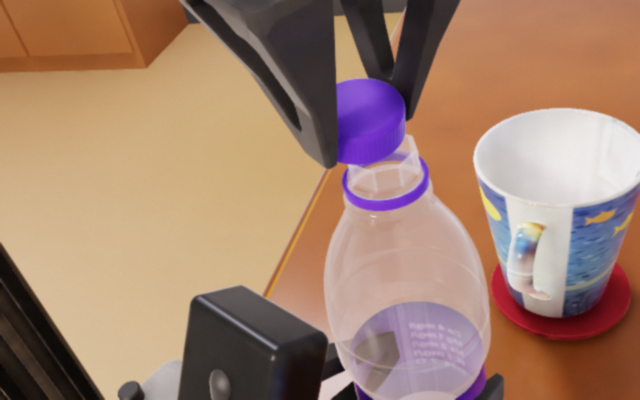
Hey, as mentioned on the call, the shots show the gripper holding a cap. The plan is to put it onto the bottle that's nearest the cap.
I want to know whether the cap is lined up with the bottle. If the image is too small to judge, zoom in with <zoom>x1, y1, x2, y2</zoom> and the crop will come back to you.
<zoom>300, 40, 510, 250</zoom>
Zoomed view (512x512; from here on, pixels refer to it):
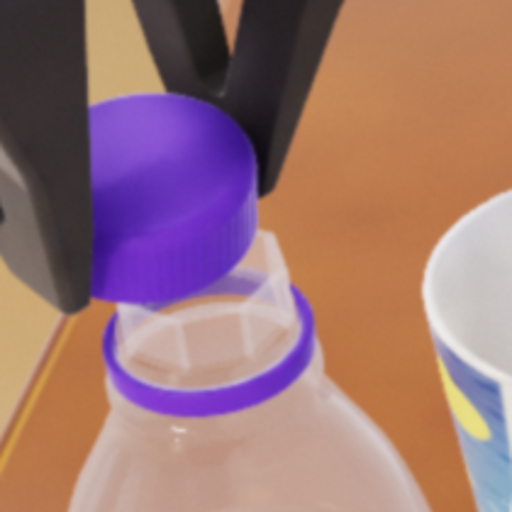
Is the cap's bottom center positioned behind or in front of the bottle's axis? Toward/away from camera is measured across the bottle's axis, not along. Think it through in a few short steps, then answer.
Bottom at (146, 225), bottle at (196, 269)
Gap along the axis ≈ 5.2 mm
Pushed straight on, it lands at (152, 257)
Its miss has a component of 19.8 px away from the viewer
Scale that way ≈ 4.21 px/mm
Offset = 19.8 / 4.21 = 4.7 mm
Answer: behind
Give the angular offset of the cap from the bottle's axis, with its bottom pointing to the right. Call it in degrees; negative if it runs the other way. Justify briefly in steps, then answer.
Bottom at (146, 225)
10 mm back along its center line: (139, 169)
If it were straight, that would be at (134, 162)
The difference has a component of 3.1 px to the right
At about 7.73 px/mm, that's 3.1 / 7.73 = 0.4 mm
Its top leans asin(0.4 / 10) = 2° that way, so its bottom points to the left
Answer: -2
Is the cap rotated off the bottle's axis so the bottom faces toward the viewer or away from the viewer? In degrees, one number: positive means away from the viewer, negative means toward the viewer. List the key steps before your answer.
If it were straight, the cap would be seen about 57° from end-on
It's seen about 47° from end-on
Its top leans 57 - 47 = 10° toward the viewer, so its bottom points away from the viewer
Answer: 10
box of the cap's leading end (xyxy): [37, 153, 257, 305]
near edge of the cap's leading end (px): (158, 303)
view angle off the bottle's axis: 55 deg
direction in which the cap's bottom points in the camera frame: [0.14, 0.66, 0.74]
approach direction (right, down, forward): [0.19, 0.77, 0.61]
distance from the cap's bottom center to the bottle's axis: 7.3 mm
